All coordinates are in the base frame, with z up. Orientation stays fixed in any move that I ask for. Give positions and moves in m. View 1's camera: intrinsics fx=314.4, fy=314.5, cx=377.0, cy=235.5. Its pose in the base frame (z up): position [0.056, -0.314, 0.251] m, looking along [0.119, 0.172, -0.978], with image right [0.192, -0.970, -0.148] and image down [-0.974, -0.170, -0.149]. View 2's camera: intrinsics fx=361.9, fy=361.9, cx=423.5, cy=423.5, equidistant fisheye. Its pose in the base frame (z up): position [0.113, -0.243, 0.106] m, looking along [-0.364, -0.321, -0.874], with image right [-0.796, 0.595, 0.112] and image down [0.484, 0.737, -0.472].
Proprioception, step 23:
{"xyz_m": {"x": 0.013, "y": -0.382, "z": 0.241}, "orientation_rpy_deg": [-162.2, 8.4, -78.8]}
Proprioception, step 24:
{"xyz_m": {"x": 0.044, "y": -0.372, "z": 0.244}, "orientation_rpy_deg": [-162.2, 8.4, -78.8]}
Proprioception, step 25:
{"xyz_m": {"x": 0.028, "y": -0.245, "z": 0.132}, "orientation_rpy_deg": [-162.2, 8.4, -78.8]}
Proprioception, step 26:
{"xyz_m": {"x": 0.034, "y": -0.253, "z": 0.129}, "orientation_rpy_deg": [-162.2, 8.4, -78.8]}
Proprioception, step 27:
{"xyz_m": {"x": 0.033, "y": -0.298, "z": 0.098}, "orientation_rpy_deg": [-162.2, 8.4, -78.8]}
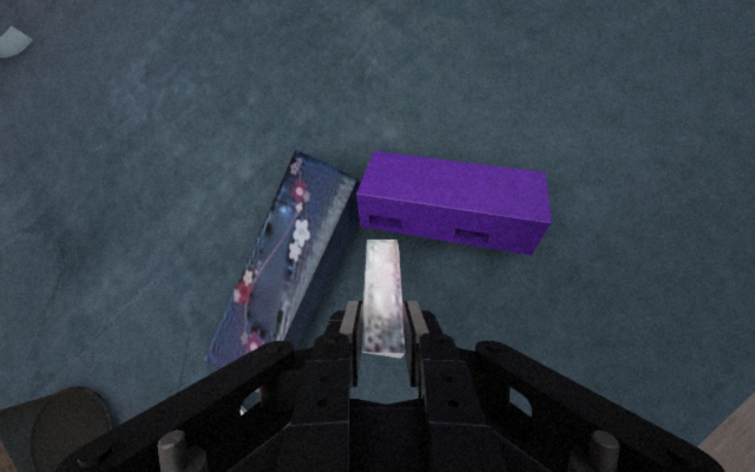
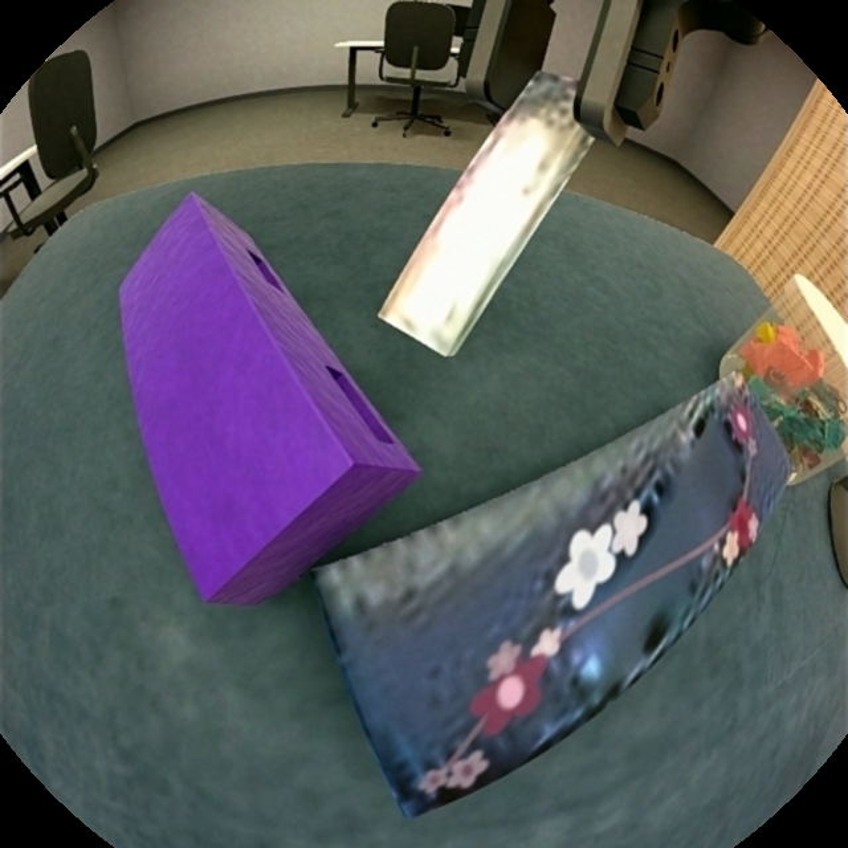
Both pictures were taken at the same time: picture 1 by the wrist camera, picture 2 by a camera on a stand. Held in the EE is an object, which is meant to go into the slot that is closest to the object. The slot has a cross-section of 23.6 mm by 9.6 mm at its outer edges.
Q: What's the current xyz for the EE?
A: {"x": 0.033, "y": -0.298, "z": 0.098}
